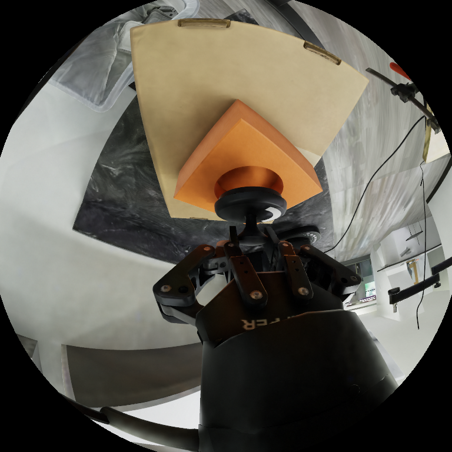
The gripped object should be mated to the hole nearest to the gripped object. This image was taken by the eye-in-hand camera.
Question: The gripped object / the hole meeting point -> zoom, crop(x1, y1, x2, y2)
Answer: crop(170, 140, 300, 270)
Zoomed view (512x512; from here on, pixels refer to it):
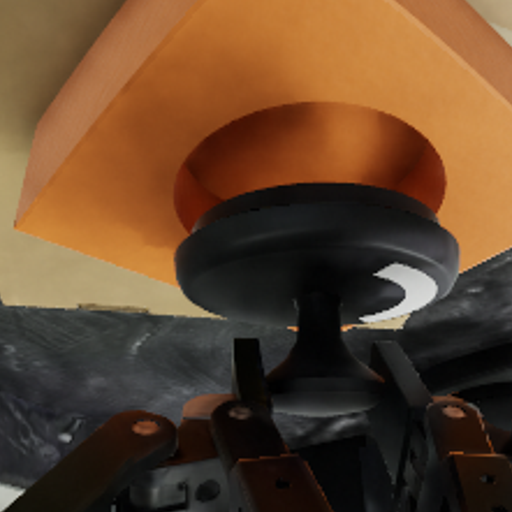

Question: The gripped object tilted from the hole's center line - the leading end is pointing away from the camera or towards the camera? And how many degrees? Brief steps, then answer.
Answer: Leading end at (316, 238)
30 mm back along its center line: (319, 347)
If it were straight, that would be at (324, 339)
The difference has a component of 10.8 px away from the camera
At about 1.68 px/mm, that's 10.8 / 1.68 = 6.4 mm
Its back end leans asin(6.4 / 30) = 12° that way, so its leading end points towards the camera
So: 12° towards

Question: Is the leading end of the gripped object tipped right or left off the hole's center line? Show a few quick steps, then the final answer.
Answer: Leading end at (316, 238)
30 mm back along its center line: (319, 347)
If it were straight, that would be at (324, 339)
The difference has a component of 5.5 px left
At about 3.95 px/mm, that's 5.5 / 3.95 = 1.4 mm
Its back end leans asin(1.4 / 30) = 3° that way, so its leading end points right
So: right
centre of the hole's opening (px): (311, 201)
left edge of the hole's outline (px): (176, 214)
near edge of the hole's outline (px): (300, 102)
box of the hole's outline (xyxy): [173, 101, 446, 272]
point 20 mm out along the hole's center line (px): (316, 261)
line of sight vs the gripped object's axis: 68°
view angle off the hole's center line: 52°
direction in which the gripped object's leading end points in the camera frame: [0.01, -0.97, 0.23]
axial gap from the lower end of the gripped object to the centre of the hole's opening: 12.4 mm
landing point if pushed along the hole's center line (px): (312, 202)
